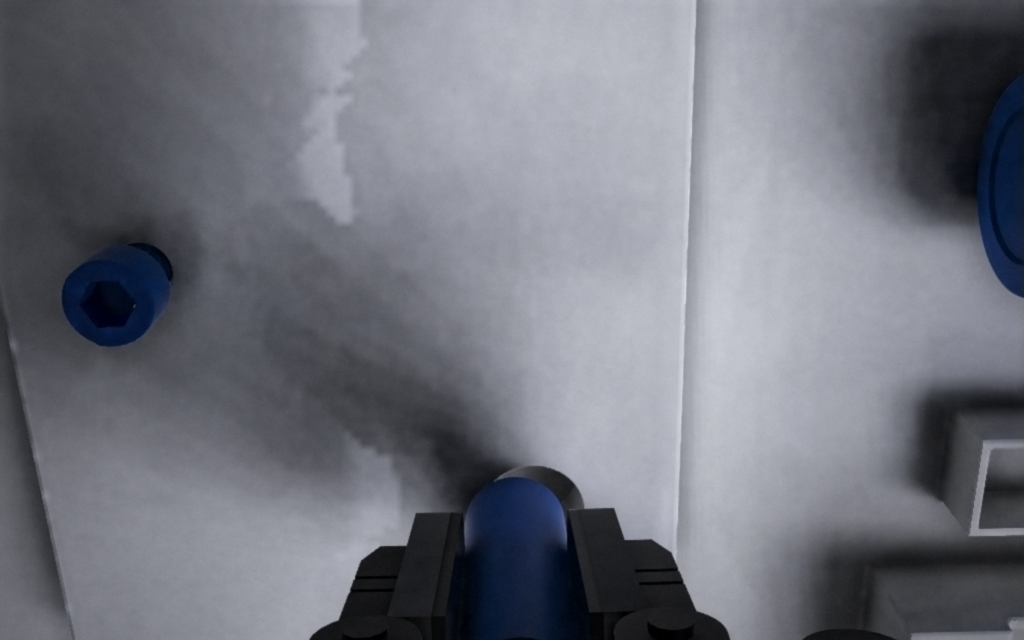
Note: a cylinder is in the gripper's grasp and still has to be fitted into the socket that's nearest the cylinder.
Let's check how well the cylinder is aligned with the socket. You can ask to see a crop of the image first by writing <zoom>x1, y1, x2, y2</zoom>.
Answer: <zoom>390, 390, 640, 640</zoom>
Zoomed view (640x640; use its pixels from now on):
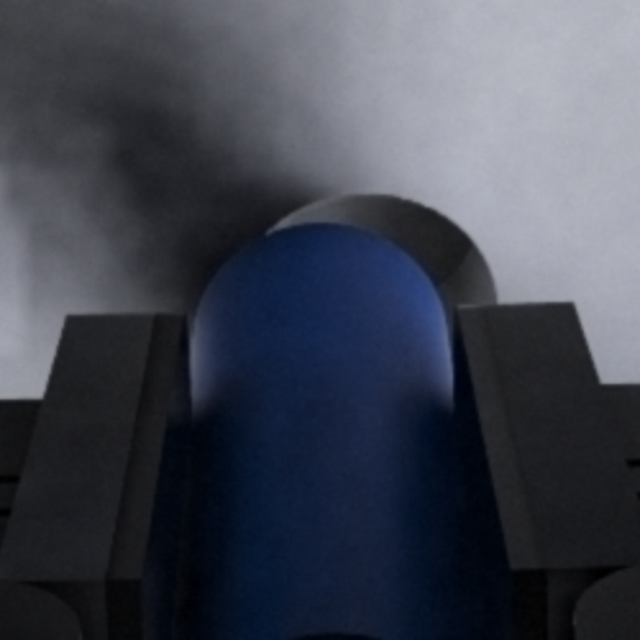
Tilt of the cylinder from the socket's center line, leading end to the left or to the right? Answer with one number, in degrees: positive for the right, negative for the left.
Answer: -1
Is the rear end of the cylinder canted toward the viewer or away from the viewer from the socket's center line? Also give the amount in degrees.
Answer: 7 degrees toward
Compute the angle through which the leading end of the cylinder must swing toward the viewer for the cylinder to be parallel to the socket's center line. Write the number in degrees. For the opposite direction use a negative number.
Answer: 7
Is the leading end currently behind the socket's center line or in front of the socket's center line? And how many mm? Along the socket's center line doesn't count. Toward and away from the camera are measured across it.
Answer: 0 mm
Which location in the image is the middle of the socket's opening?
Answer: (365, 310)
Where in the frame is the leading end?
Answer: (320, 337)
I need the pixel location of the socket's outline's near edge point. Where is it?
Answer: (362, 195)
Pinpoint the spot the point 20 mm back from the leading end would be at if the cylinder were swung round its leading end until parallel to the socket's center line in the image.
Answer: (322, 526)
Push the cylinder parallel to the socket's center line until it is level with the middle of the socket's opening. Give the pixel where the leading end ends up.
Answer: (319, 312)
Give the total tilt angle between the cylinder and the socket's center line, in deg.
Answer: 7
